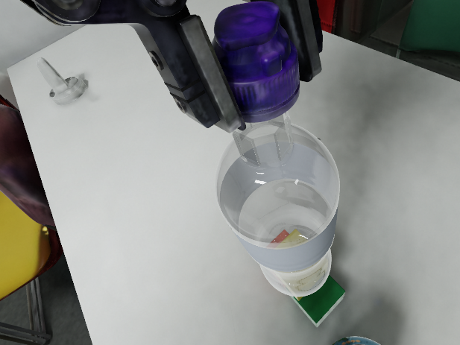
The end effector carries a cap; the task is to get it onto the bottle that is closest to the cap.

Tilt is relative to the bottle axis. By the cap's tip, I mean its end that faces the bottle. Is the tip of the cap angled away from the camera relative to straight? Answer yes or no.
no
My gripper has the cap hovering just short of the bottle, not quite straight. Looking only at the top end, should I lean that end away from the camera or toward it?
Toward the camera.
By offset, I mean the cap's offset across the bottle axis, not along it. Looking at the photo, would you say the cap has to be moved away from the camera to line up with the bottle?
Yes
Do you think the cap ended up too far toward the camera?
Yes
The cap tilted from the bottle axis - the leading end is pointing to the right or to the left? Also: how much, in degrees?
Left, 3.1°
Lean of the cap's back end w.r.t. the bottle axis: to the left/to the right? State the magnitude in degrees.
Right, 3.1°
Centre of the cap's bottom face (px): [256, 92]
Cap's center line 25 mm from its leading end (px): [245, 30]
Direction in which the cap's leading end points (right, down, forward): [0.17, 0.64, 0.75]
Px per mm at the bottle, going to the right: 2.4
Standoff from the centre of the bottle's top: 14.9 mm
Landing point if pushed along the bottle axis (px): [262, 119]
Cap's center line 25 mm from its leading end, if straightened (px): [241, 33]
